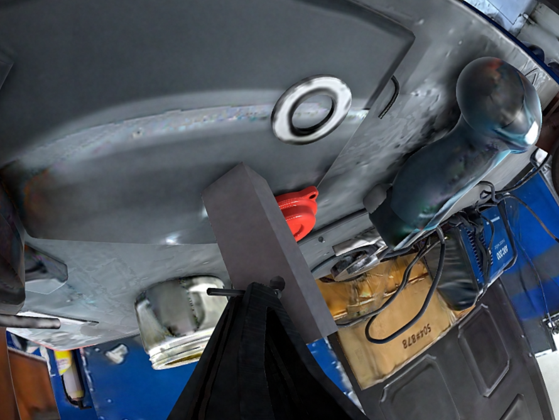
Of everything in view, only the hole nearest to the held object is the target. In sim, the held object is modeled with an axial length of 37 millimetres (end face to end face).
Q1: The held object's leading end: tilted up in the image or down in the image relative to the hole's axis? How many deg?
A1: Up, 0.8 degrees
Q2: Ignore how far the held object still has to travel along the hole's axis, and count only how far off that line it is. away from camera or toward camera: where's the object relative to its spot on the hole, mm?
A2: toward camera, 1.8 mm
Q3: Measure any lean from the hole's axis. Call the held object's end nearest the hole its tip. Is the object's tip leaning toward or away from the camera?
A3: It's leaning toward the camera.
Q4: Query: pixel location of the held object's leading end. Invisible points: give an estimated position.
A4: [278, 294]
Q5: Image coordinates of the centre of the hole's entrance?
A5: [277, 284]
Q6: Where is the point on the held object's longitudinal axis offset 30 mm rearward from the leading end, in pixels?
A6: [224, 292]
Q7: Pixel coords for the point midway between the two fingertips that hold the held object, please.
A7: [252, 294]
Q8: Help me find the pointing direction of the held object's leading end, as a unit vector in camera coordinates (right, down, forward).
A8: [0.62, 0.22, 0.75]
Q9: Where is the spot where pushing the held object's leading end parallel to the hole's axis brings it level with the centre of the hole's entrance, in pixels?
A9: [280, 294]
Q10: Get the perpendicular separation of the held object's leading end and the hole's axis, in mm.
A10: 4.6 mm
